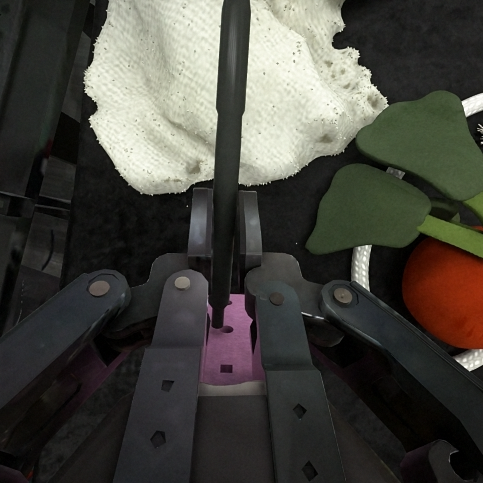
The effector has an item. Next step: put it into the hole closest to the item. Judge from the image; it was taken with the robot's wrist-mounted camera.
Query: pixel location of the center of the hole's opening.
(226, 329)

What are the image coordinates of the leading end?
(217, 324)

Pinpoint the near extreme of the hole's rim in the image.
(226, 333)

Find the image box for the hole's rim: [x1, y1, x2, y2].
[219, 325, 233, 333]

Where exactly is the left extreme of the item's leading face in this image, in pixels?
(211, 324)

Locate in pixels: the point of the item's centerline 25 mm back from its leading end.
(220, 278)

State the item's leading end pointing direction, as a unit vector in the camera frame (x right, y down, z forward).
[-0.08, 0.93, 0.35]

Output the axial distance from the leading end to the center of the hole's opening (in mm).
4.1

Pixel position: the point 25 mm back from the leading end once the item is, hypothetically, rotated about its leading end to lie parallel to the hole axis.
(219, 276)

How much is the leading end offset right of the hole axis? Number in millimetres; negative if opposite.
-4.7

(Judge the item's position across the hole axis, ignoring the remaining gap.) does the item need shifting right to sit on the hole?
yes

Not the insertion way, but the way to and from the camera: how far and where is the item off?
3.2 mm too close to the camera

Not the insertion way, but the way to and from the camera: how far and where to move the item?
3.2 mm farther from the camera

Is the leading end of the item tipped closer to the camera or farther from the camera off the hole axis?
Farther

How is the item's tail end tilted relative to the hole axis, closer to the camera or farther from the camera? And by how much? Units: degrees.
5° closer

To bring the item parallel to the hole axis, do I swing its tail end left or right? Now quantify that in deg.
1° left
